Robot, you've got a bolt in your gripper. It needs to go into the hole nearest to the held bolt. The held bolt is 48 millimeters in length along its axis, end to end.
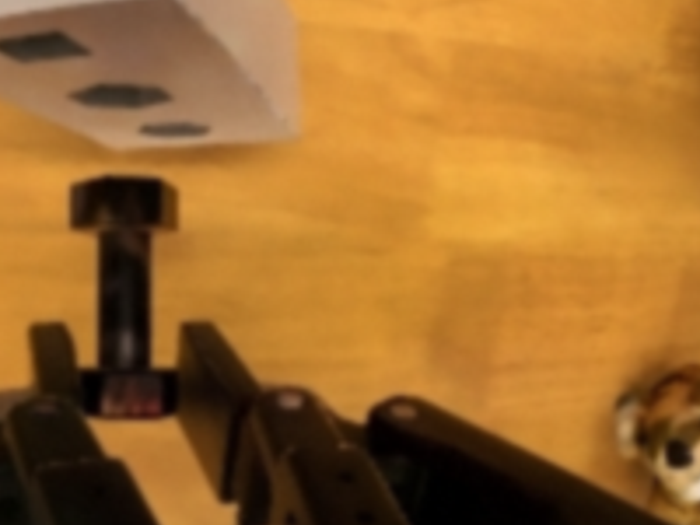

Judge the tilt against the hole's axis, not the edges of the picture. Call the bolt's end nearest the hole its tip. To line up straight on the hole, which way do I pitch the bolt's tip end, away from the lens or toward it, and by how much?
Toward the lens, 3°
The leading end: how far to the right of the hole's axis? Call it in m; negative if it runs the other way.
0.0008
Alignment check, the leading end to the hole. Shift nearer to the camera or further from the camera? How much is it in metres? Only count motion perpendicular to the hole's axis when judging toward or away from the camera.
Can't tell exactly from this view: somewhere between 0.0080 m nearer and 0.0050 m further. I'd look again from closer, or from another side.
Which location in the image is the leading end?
(124, 182)
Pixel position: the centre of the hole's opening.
(120, 97)
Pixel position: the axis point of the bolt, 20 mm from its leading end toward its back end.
(124, 278)
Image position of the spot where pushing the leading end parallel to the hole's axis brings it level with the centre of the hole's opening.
(124, 96)
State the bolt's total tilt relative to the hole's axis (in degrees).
3
